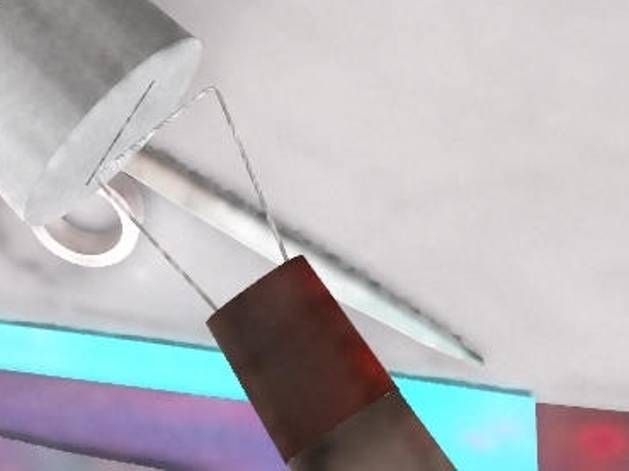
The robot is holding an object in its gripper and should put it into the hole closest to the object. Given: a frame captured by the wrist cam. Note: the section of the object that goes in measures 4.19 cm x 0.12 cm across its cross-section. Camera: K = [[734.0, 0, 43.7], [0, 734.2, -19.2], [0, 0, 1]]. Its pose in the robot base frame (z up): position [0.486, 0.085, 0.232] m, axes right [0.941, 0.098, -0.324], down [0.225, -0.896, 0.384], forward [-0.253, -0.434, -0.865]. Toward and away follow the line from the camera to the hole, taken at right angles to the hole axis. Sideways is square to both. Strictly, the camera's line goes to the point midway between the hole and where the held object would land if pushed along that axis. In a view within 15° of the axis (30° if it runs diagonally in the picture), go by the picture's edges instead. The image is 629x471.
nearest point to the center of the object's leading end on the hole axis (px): [134, 151]

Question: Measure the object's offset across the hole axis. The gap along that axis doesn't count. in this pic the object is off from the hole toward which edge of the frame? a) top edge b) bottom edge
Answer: a

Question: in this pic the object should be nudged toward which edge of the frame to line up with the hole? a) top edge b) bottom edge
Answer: b

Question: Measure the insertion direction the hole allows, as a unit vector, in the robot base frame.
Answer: [-0.88, 0.28, -0.39]
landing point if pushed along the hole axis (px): [135, 114]
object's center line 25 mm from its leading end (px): [200, 205]

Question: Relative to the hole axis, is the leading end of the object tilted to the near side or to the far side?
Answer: far side
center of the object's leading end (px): [152, 129]

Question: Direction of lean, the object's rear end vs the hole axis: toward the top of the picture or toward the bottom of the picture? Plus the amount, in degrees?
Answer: 13 degrees down

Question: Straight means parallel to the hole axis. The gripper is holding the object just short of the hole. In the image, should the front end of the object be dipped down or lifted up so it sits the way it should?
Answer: down

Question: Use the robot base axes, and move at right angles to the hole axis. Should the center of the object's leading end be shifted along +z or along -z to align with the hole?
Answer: +z
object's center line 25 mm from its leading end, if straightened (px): [223, 196]
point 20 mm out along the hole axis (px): [172, 187]

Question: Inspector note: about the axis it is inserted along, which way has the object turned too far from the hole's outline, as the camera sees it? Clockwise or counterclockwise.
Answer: clockwise

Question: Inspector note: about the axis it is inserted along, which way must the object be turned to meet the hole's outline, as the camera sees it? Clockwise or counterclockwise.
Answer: counterclockwise

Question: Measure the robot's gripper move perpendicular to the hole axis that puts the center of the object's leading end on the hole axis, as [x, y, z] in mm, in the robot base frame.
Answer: [-3.4, -6.4, 2.9]
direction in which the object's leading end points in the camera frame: [-0.38, -0.61, 0.70]
